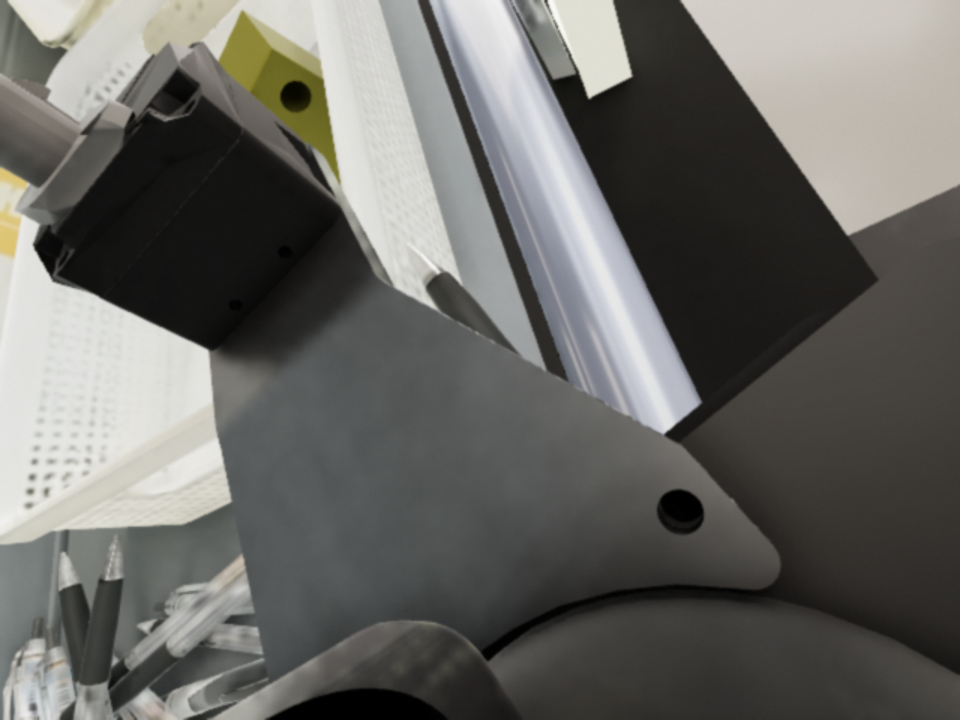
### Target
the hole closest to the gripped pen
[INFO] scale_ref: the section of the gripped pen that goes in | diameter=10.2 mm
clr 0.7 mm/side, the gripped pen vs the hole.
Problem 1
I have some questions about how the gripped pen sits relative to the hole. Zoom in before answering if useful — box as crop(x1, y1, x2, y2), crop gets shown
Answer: crop(240, 20, 570, 350)
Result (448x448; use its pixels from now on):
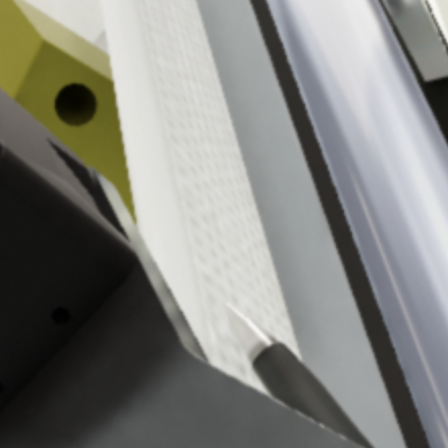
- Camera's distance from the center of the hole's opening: 24.3 cm

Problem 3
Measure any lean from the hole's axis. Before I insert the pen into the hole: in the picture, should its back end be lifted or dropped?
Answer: Lifted

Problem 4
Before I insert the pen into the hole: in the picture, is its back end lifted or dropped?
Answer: Dropped

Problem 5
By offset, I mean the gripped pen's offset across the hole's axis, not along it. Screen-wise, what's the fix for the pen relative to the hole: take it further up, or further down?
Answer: Take it further up on the screen.

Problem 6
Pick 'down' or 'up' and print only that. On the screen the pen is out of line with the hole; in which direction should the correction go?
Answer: up
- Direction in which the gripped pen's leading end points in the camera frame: [-0.59, -0.74, 0.32]
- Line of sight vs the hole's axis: 28°
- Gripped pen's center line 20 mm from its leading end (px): (279, 371)

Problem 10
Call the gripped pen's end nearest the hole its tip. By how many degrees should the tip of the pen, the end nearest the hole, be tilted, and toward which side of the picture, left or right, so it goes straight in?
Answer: 7° to the right

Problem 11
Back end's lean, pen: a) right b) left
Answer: a
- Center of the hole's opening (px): (76, 105)
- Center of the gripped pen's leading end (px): (226, 305)
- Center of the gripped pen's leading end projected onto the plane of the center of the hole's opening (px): (82, 112)
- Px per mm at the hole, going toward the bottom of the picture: 3.7
